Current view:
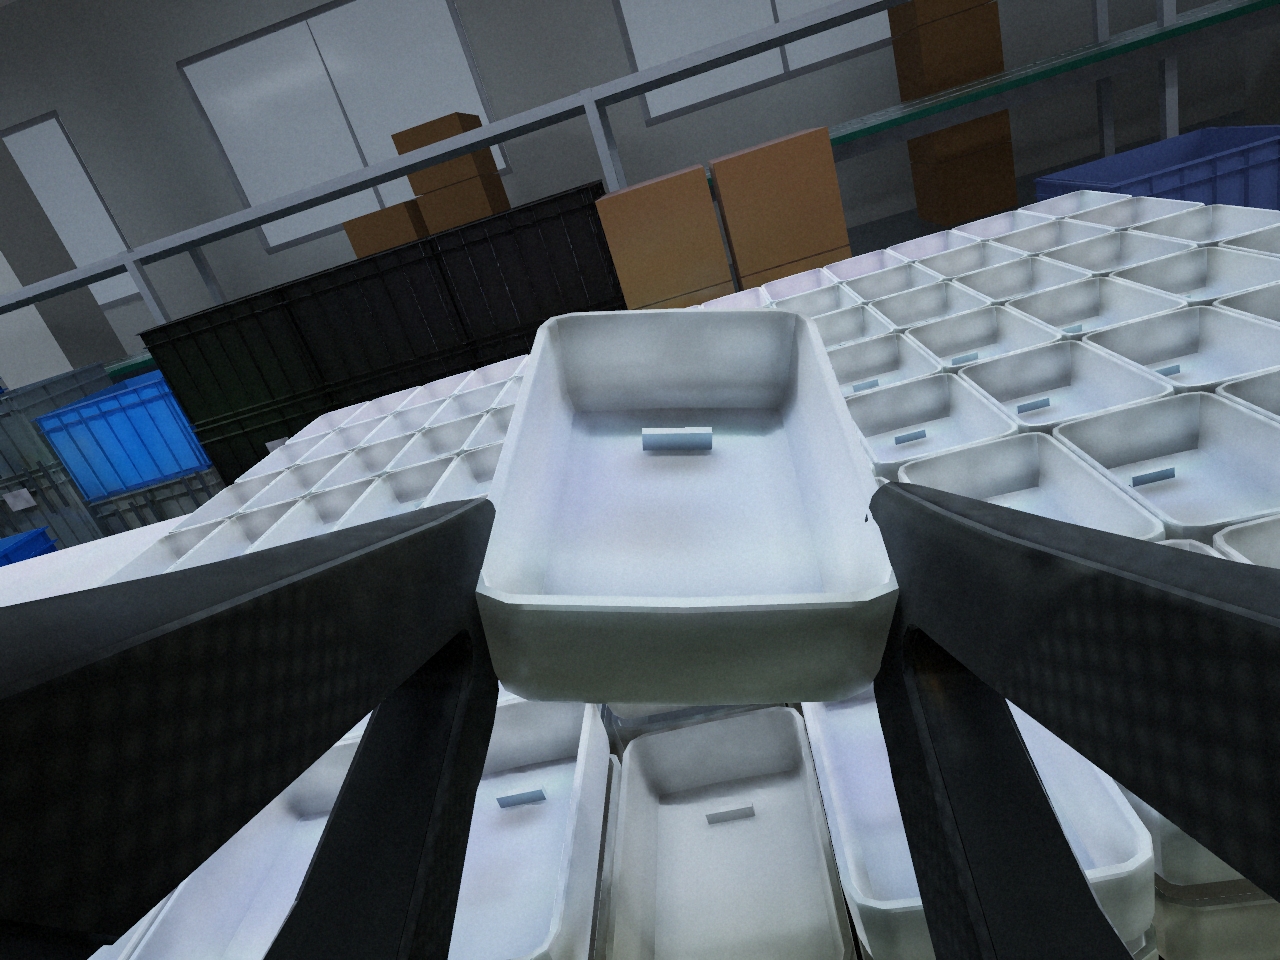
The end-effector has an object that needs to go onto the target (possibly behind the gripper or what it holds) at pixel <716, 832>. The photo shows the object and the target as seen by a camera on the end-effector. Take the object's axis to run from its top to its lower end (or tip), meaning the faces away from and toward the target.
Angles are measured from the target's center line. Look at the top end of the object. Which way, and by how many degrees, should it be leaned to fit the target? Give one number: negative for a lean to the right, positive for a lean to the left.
+12°
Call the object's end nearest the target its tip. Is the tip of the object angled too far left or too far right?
Too far left
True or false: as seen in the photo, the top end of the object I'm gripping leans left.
False
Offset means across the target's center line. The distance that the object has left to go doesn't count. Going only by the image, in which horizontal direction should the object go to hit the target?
Leftward
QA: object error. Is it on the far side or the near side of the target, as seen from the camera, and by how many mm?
Near side, 15.5 mm
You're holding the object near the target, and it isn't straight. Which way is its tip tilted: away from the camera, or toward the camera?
away
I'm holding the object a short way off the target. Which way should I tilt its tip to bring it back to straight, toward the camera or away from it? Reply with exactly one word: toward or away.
toward
